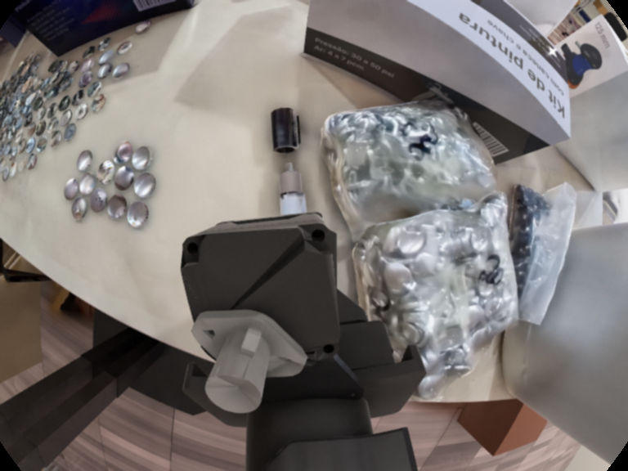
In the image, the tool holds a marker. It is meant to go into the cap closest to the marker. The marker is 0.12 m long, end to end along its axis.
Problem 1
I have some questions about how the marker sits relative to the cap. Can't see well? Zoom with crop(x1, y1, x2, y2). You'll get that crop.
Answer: crop(230, 130, 330, 230)
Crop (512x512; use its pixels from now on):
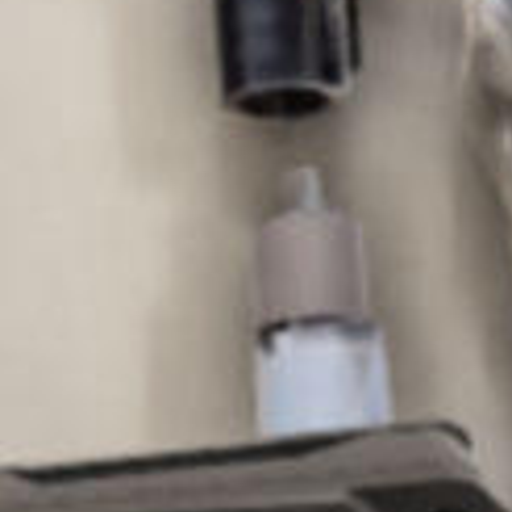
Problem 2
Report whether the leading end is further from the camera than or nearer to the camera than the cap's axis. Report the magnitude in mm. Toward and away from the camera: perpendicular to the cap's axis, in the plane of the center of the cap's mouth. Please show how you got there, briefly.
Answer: Leading end at [300, 166], cap at [284, 102]
Gap along the axis ≈ 10.6 mm
Pushed straight in, it lands at [296, 97]
Its miss has a component of 4.5 px nearer to the camera
Scale that way ≈ 2.26 px/mm
Offset = 4.5 / 2.26 = 2.0 mm
Answer: 2.0 mm nearer
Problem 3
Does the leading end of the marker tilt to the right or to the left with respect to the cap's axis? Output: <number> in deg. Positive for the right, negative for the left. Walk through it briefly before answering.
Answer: Leading end at [300, 166]
30 mm back along its center line: [317, 371]
If it were straight, that would be at [313, 372]
The difference has a component of 4.1 px to the right
At about 7.12 px/mm, that's 4.1 / 7.12 = 0.6 mm
Its rear end leans asin(0.6 / 30) = 1° that way, so its leading end points to the left
Answer: -1
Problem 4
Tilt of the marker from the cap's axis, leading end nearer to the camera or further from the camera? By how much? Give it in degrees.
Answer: 1 deg further
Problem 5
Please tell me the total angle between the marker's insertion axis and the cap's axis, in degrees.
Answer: 1
